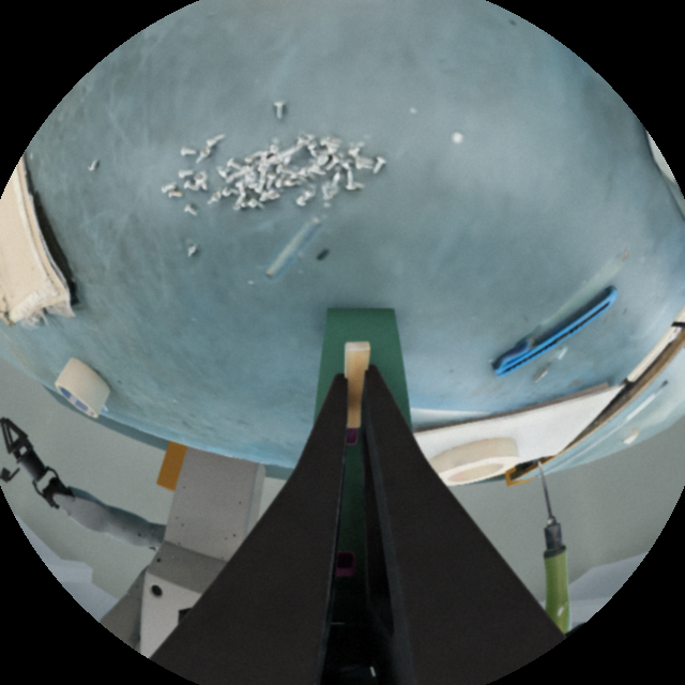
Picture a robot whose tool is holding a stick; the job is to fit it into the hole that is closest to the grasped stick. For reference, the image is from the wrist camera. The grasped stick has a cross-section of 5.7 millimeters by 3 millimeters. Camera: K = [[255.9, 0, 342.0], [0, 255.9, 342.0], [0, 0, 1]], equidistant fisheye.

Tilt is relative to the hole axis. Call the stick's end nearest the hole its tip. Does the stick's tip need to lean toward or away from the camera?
It needs to lean toward the camera.

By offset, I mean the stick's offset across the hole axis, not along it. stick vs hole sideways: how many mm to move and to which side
4.2 mm, left
